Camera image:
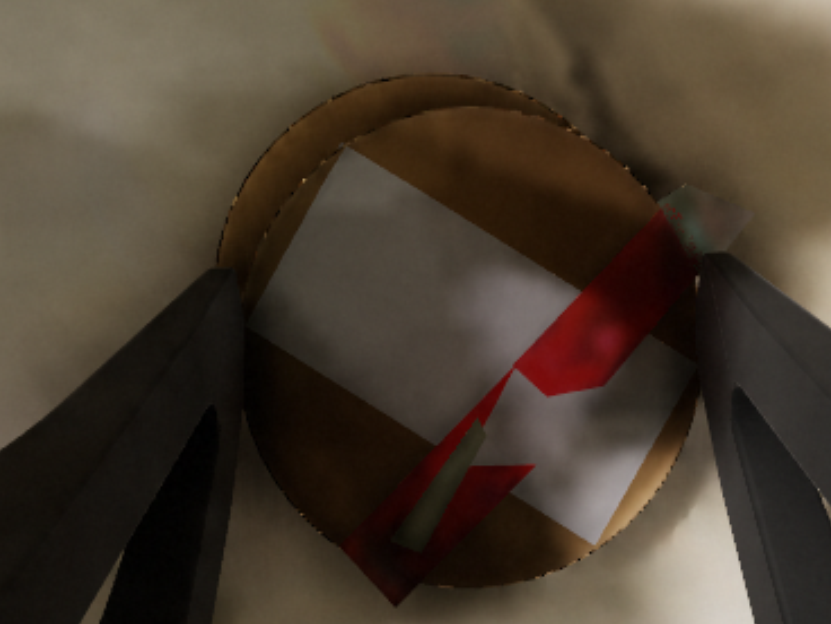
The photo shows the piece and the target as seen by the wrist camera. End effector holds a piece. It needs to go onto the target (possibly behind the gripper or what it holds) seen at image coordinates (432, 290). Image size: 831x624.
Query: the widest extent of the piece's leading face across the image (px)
475
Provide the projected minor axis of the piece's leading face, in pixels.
458
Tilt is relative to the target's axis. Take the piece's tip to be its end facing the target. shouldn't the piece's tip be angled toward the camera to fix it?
yes
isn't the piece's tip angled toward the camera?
no
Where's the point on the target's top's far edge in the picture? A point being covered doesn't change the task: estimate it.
(446, 503)
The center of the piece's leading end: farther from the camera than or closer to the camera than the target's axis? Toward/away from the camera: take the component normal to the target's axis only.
farther
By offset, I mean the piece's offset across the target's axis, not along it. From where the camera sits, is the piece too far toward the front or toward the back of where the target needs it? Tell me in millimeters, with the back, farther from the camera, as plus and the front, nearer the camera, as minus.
+4 mm
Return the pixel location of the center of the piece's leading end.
(471, 338)
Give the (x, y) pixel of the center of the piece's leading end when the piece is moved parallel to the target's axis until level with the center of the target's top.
(468, 317)
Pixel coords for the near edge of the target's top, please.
(418, 72)
